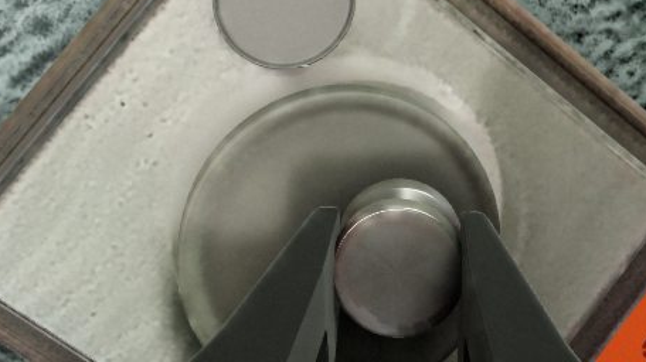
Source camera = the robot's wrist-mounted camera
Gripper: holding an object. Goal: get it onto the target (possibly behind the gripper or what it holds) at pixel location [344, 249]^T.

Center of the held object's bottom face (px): (400, 237)
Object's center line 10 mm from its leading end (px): (397, 270)
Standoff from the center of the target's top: 3.5 mm
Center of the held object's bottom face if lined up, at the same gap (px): (347, 260)
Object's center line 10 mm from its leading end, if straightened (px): (414, 270)
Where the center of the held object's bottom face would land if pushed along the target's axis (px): (395, 227)

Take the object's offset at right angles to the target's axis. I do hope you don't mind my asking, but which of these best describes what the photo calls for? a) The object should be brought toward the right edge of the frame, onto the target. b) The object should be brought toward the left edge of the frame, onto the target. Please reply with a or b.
b

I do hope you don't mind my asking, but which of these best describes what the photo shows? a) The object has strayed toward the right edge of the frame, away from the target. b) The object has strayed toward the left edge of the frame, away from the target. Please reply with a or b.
a

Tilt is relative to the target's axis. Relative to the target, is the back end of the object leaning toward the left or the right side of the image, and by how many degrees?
Toward the left side, 11 degrees

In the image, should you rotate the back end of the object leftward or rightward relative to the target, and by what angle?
Rightward, 11°

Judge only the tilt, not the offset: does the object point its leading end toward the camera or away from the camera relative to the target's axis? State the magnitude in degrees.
5 degrees away

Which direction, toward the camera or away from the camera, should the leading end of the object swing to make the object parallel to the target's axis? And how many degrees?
5 degrees toward
